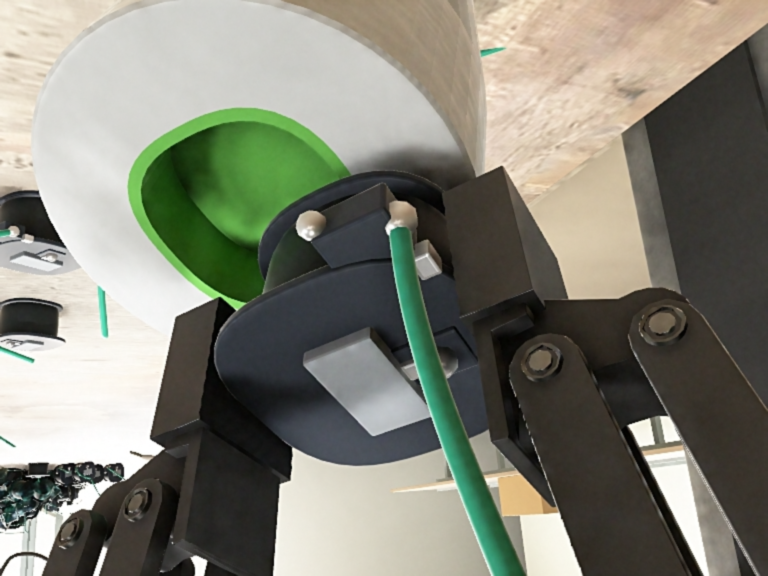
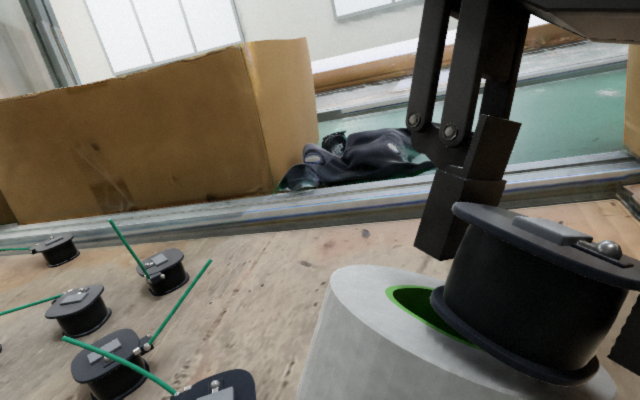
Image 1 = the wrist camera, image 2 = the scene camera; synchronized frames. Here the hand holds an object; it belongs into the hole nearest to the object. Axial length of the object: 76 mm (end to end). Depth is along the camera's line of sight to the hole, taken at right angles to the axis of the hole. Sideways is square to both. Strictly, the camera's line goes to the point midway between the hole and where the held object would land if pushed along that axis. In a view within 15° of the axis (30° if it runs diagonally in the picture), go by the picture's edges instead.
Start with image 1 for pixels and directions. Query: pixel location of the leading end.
(374, 265)
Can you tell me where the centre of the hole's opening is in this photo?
(254, 223)
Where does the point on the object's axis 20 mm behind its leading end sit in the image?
(372, 369)
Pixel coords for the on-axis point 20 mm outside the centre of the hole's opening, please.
(215, 313)
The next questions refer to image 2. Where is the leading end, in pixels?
(507, 329)
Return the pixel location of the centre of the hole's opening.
(459, 315)
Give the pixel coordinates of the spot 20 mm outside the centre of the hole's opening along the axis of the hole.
(483, 242)
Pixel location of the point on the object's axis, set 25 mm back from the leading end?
(559, 219)
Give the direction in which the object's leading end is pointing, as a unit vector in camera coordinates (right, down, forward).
[-0.29, 0.93, 0.23]
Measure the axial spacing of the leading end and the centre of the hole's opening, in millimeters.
5.8
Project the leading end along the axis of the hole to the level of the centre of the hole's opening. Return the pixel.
(499, 354)
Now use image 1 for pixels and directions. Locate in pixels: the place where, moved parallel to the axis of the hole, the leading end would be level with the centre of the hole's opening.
(380, 241)
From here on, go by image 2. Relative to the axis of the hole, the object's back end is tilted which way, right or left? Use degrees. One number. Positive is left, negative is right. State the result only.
-4
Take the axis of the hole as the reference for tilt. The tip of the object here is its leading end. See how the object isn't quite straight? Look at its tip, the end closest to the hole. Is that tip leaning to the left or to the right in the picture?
Left
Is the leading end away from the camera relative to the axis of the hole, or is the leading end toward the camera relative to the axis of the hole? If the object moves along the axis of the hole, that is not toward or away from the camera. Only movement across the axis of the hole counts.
Toward
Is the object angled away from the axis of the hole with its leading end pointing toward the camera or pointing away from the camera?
Away
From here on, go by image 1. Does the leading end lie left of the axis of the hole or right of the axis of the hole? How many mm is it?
18.9 mm right
